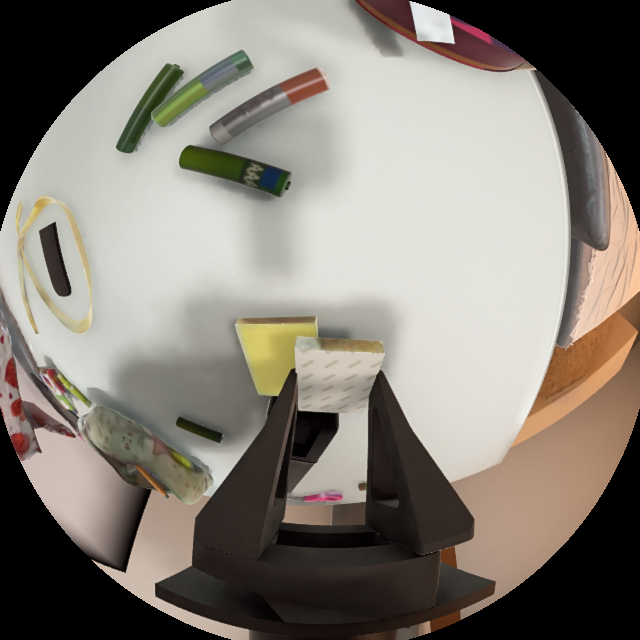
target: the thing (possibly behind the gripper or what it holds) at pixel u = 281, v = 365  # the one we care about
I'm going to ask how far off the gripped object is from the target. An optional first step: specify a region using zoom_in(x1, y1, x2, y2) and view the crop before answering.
zoom_in(170, 170, 480, 480)
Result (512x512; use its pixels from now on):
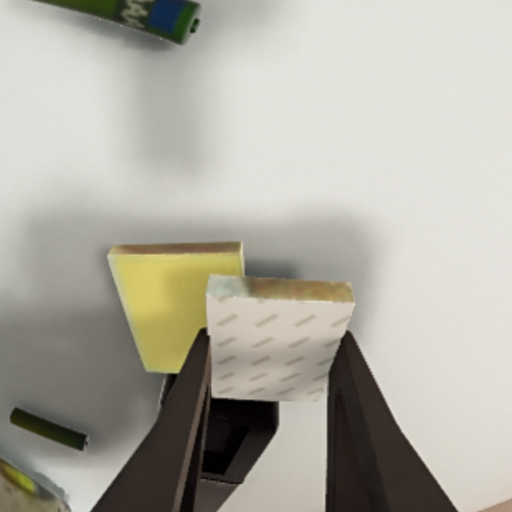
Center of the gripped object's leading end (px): (272, 338)
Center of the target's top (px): (184, 323)
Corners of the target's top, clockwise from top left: (106, 257), (240, 254), (250, 374), (145, 371)
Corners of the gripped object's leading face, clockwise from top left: (209, 273), (350, 281), (317, 383), (214, 378)
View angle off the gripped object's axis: 52°
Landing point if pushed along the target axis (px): (272, 330)
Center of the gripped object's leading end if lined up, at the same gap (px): (182, 331)
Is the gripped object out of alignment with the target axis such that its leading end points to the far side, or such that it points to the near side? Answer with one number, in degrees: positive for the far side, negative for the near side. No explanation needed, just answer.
-6
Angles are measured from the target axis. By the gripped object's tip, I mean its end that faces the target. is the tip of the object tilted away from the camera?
no
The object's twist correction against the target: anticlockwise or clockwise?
The twist correction is anticlockwise.
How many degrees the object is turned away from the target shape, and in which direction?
6° clockwise
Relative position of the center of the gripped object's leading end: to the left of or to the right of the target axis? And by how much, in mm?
27 mm right
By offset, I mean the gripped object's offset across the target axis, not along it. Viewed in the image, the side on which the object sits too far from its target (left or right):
Right
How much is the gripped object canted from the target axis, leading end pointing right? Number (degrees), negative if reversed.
-1
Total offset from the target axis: 27 mm
